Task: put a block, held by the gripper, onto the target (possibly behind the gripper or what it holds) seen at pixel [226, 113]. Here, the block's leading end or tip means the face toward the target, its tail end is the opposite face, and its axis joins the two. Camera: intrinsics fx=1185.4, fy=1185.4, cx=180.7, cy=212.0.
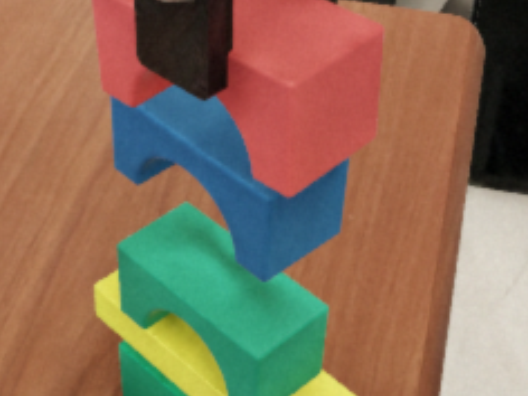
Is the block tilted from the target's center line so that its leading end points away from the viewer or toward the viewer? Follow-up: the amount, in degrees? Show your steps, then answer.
If it were straight, the block would be seen about 52° from end-on
It's seen about 54° from end-on
Its tail end leans 54 - 52 = 2° away from the viewer, so its leading end points toward the viewer
Final answer: toward, 2°
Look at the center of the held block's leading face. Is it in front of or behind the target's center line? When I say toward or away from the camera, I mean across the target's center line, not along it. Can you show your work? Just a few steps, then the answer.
Leading end at [234, 114], target at [226, 113]
Gap along the axis ≈ 17.7 mm
Pushed straight on, it lands at [232, 172]
Its miss has a component of 58.7 px toward the viewer
Scale that way ≈ 2.59 px/mm
Offset = 58.7 / 2.59 = 22.7 mm
Final answer: in front
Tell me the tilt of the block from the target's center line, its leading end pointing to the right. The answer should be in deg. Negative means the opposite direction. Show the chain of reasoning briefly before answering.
Leading end at [234, 114]
10 mm back along its center line: [233, 78]
If it were straight, that would be at [235, 79]
The difference has a component of 1.9 px to the left
At about 4.48 px/mm, that's 1.9 / 4.48 = 0.4 mm
Its tail end leans asin(0.4 / 10) = 2° that way, so its leading end points to the right
Final answer: 2
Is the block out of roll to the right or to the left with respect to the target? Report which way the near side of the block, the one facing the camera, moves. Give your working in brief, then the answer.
Across its leading end, its midline runs from [144, 65] to [335, 169]
Matched to the target, that would run from [149, 63] to [331, 172]
So it's rolled about 3° to the right
Final answer: right
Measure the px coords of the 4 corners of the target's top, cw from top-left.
[106, 83], [189, 40], [354, 146], [269, 199]
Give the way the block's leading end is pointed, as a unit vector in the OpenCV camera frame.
[0.04, 0.76, 0.65]
